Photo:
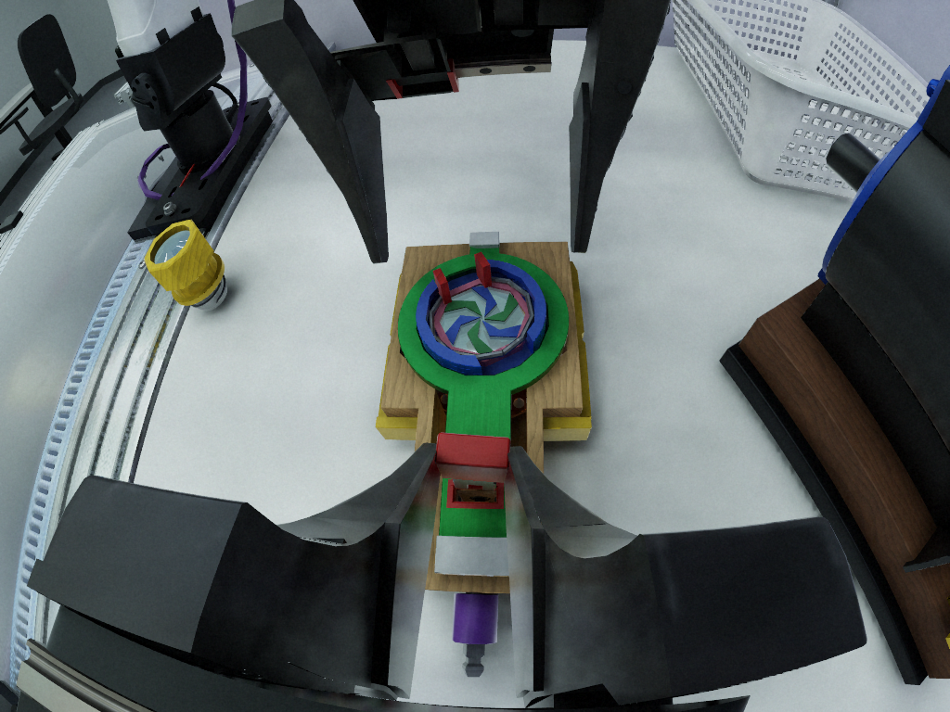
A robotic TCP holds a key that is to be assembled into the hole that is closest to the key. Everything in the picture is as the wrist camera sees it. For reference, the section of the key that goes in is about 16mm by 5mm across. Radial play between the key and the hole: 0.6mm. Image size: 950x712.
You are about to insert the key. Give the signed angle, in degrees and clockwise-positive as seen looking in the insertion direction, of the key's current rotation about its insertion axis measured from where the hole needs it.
+3°

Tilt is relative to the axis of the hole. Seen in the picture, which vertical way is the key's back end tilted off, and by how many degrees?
Down, 2°

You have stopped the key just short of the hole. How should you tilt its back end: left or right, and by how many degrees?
Left, 4°

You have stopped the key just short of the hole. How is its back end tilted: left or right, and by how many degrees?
Right, 4°

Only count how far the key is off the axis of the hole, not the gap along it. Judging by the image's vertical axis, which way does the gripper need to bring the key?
Down

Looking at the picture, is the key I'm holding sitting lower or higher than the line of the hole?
higher
